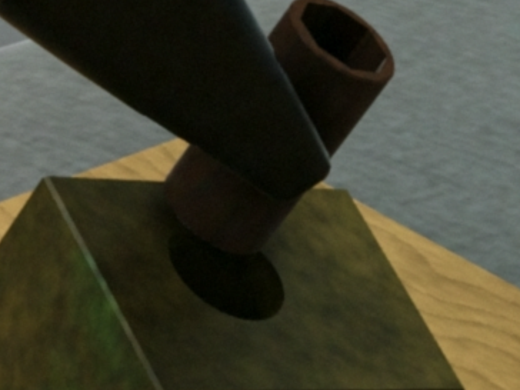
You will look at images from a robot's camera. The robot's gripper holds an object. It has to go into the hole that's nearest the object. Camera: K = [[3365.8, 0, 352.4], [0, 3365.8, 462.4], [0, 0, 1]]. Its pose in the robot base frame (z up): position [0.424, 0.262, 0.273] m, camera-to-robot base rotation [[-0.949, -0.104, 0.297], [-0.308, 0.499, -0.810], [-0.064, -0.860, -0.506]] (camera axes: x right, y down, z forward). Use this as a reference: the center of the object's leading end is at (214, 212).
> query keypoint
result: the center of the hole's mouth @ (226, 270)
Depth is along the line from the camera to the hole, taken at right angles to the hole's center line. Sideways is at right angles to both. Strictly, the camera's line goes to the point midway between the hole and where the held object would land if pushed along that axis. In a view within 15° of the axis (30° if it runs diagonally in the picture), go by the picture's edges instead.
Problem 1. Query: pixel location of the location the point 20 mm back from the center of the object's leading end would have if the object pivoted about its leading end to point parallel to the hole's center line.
(295, 100)

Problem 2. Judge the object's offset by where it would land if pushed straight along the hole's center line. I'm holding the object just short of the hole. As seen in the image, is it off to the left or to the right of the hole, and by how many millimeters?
To the left, 5.4 mm

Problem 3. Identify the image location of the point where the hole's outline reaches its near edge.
(204, 301)

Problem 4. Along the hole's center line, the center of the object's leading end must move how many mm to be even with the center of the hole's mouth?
2.3 mm

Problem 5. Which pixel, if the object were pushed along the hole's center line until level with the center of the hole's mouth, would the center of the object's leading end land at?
(206, 224)

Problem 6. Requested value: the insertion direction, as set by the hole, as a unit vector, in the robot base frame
[0.59, 0.00, -0.81]

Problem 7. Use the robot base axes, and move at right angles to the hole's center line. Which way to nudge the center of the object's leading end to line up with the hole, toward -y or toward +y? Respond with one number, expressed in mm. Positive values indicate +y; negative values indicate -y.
5.5

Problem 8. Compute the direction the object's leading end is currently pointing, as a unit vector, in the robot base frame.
[0.60, 0.06, -0.80]

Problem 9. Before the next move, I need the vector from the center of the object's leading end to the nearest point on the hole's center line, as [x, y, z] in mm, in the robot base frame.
[-4.4, 5.5, -3.2]

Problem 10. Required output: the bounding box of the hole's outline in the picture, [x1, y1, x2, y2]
[168, 221, 284, 320]

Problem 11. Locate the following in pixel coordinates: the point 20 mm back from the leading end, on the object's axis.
(299, 97)

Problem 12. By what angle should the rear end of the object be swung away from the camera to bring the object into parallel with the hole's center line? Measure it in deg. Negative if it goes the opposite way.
-4

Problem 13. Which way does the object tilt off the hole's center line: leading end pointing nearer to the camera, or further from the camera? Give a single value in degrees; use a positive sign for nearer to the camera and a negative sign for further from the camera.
4

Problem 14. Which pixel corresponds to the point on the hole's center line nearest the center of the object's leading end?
(235, 258)

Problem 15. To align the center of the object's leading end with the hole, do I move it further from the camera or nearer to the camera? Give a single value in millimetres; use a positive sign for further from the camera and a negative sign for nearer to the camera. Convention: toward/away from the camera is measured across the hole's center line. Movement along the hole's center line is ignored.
-5.5

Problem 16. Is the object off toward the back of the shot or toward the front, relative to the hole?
Toward the back
